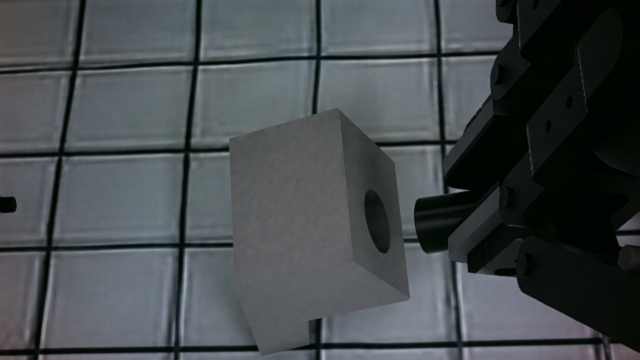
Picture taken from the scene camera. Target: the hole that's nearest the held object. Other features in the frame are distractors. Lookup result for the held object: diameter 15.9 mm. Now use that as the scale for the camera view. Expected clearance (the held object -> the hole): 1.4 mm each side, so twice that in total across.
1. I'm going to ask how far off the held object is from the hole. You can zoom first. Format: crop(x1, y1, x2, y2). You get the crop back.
crop(340, 180, 490, 330)
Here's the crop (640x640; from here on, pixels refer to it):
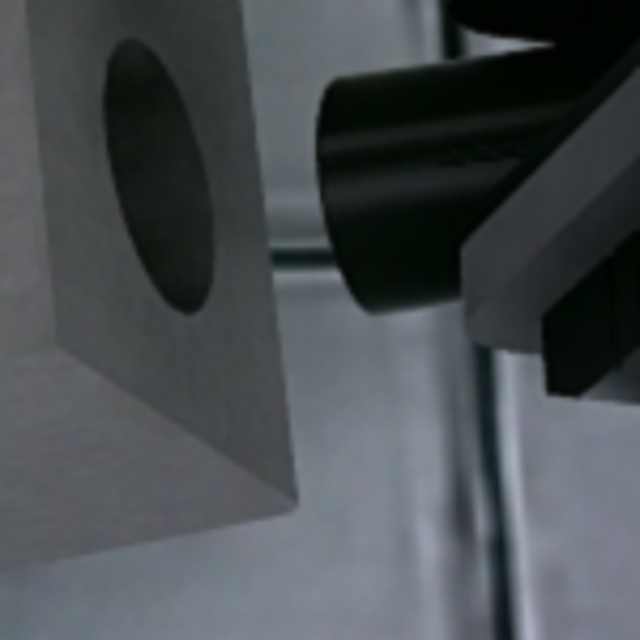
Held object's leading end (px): [355, 197]
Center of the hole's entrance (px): [160, 175]
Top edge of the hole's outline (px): [128, 38]
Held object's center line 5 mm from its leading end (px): [429, 185]
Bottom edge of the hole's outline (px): [193, 314]
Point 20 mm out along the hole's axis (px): [447, 108]
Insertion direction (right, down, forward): [-0.90, 0.23, 0.37]
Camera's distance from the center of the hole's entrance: 27.8 cm
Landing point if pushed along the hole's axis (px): [176, 238]

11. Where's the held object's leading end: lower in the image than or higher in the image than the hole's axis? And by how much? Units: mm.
4 mm lower

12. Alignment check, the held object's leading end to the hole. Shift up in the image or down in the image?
Up
